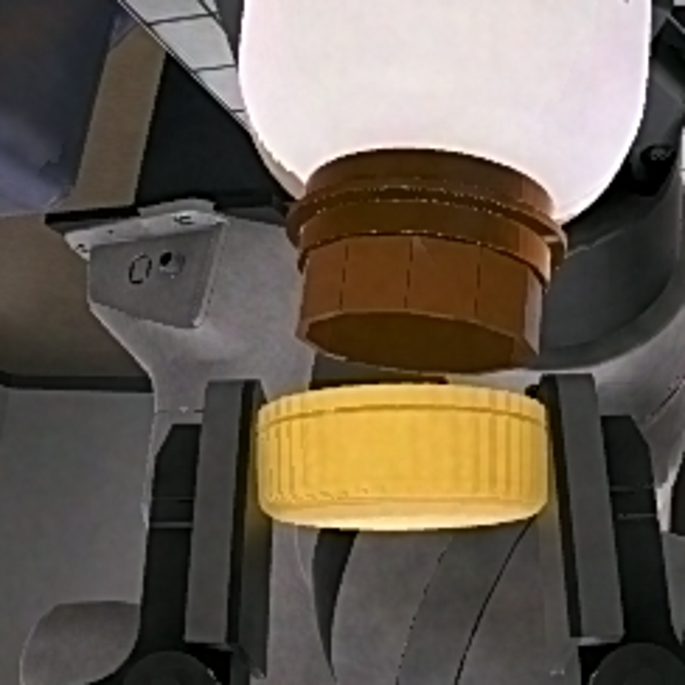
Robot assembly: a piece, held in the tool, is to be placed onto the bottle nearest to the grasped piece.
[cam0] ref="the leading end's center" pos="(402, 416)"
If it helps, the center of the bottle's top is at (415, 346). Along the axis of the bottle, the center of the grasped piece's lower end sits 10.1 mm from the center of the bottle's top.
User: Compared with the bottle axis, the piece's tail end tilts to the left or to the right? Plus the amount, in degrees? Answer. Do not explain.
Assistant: 6 degrees right

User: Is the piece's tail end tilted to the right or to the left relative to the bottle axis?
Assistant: right

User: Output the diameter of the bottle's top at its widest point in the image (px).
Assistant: 242

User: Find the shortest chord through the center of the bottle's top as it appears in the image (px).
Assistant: 62

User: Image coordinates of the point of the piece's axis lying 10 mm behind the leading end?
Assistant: (402, 488)

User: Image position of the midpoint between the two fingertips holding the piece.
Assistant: (401, 439)

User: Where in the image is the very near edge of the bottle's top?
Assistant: (419, 311)

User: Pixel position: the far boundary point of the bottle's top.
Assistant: (412, 373)

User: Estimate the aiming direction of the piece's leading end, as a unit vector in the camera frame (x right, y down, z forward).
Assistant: [-0.02, -0.96, 0.27]

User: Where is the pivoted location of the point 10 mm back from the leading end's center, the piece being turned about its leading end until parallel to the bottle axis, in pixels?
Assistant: (394, 488)

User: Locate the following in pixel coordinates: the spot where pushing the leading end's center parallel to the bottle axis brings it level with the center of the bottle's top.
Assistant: (409, 345)

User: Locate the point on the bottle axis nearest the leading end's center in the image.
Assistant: (408, 417)
